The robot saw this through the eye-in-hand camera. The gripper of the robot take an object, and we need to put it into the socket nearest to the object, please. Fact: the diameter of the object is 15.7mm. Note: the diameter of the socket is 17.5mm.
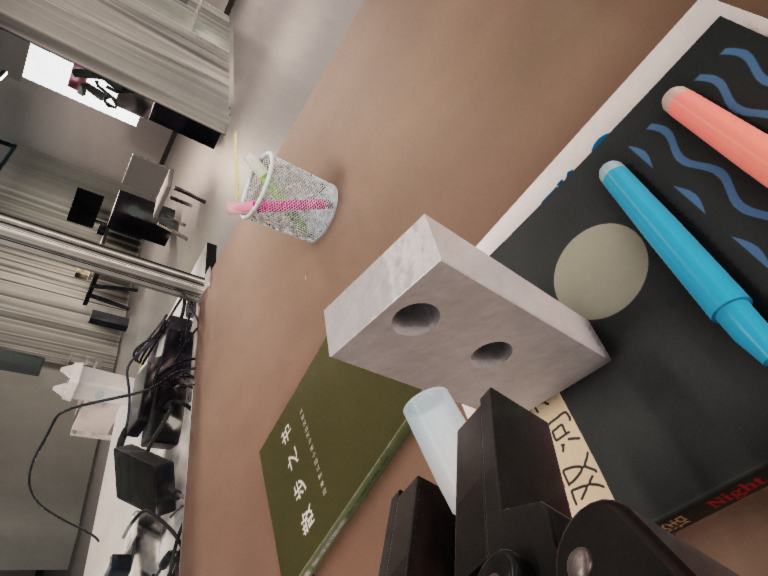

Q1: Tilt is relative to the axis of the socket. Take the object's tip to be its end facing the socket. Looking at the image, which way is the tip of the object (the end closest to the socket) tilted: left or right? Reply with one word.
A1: left

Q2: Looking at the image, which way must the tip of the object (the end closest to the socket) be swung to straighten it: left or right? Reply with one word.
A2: right

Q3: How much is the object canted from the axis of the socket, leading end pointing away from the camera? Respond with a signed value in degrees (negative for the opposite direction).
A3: -3
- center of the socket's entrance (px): [415, 320]
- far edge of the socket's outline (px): [419, 334]
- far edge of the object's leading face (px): [428, 412]
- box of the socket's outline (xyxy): [391, 303, 440, 335]
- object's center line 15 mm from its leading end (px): [448, 444]
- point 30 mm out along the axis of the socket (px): [436, 393]
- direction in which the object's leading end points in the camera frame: [-0.39, -0.68, 0.63]
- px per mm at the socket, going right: 2.9
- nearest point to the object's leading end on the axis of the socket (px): [438, 398]
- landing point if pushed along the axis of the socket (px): [405, 323]
